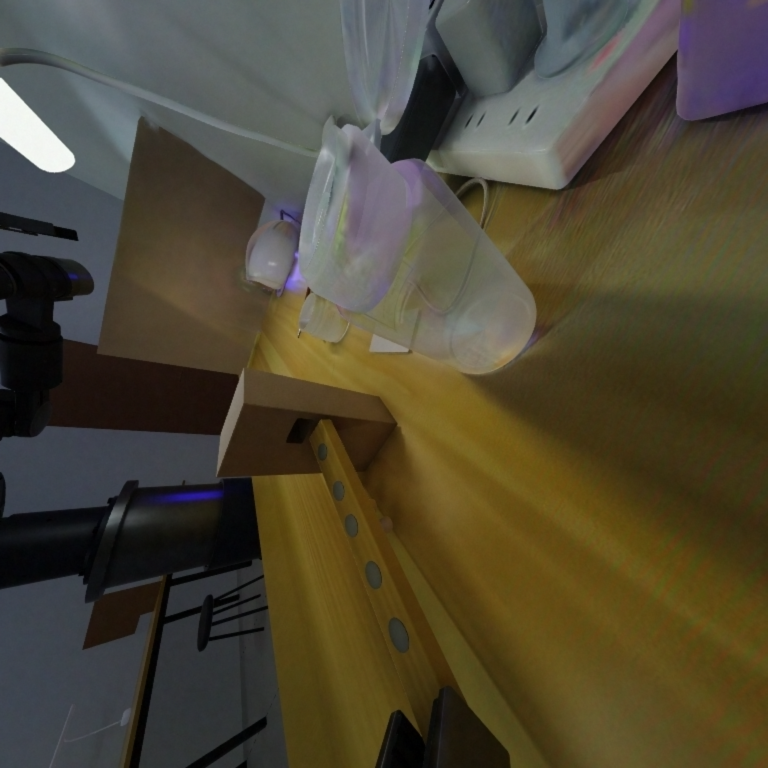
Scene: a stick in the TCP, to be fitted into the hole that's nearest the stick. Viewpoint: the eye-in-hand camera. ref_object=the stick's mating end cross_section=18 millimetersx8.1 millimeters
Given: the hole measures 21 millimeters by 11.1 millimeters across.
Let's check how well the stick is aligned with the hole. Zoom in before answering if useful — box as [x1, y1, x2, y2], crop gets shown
[230, 350, 410, 530]
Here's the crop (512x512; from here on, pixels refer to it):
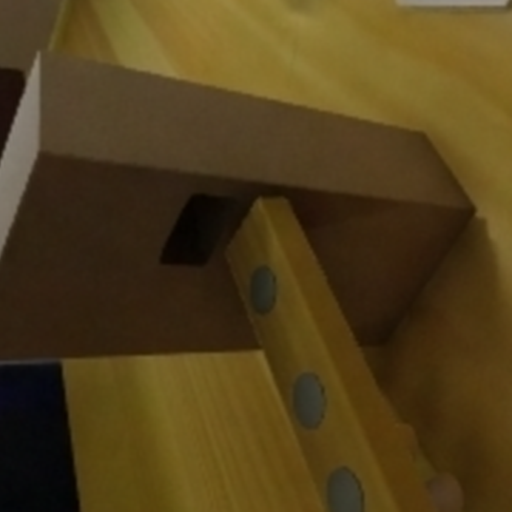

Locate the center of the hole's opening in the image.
(198, 231)

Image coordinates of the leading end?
(255, 224)

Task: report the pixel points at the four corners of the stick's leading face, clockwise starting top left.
(257, 196), (288, 196), (253, 250), (222, 251)

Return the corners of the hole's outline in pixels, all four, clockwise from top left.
(190, 192), (240, 198), (205, 266), (155, 264)

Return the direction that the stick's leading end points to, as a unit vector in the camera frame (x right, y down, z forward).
[-0.49, -0.64, 0.59]

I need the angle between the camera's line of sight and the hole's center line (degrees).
46

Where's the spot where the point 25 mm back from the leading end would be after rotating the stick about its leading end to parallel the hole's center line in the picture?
(284, 313)

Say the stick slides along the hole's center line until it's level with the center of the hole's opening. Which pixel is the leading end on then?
(252, 215)

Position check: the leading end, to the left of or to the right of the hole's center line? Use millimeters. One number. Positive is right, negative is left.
+12.0

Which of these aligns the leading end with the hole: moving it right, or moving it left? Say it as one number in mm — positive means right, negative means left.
-12.0

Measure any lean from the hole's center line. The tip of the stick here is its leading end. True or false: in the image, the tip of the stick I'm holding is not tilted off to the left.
False

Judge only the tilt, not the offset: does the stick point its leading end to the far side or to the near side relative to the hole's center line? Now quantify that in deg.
8 degrees to the near side

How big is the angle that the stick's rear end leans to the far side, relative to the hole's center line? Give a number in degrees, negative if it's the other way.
+8
